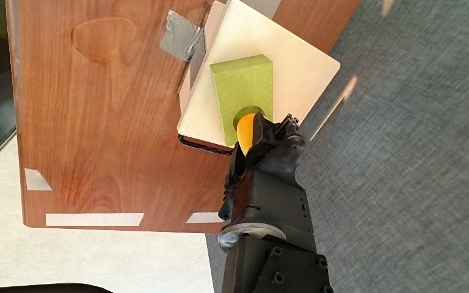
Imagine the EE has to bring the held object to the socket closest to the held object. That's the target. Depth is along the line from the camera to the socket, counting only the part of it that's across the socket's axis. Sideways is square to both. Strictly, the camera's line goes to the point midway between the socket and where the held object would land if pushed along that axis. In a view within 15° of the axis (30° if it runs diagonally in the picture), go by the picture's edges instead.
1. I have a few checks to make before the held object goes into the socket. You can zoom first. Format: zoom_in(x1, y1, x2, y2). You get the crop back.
zoom_in(200, 70, 300, 170)
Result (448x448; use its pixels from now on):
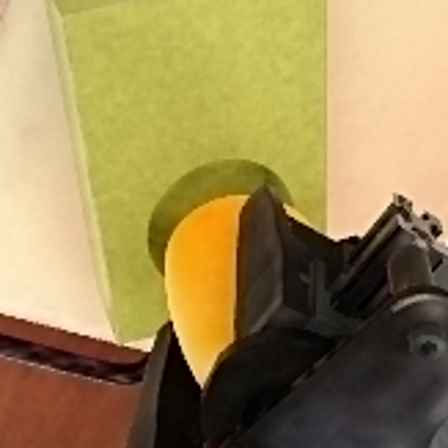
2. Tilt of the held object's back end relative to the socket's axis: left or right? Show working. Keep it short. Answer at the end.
Leading end at (244, 262)
10 mm back along its center line: (243, 288)
If it were straight, that would be at (258, 287)
The difference has a component of 13.5 px left
At about 4.73 px/mm, that's 13.5 / 4.73 = 2.9 mm
Its back end leans asin(2.9 / 10) = 17° that way, so its leading end points right
Final answer: Left
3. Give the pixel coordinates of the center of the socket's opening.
(221, 228)
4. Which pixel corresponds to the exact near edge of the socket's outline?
(188, 172)
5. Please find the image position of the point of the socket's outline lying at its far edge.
(251, 280)
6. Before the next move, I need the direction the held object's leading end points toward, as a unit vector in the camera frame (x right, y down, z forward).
[0.08, -0.62, 0.78]
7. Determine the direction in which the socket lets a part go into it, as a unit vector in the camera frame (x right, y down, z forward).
[-0.24, -0.59, 0.77]
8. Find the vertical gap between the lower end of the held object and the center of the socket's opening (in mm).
15.2 mm
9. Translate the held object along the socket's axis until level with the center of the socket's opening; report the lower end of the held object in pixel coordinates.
(223, 227)
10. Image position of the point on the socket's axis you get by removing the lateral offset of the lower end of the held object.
(241, 263)
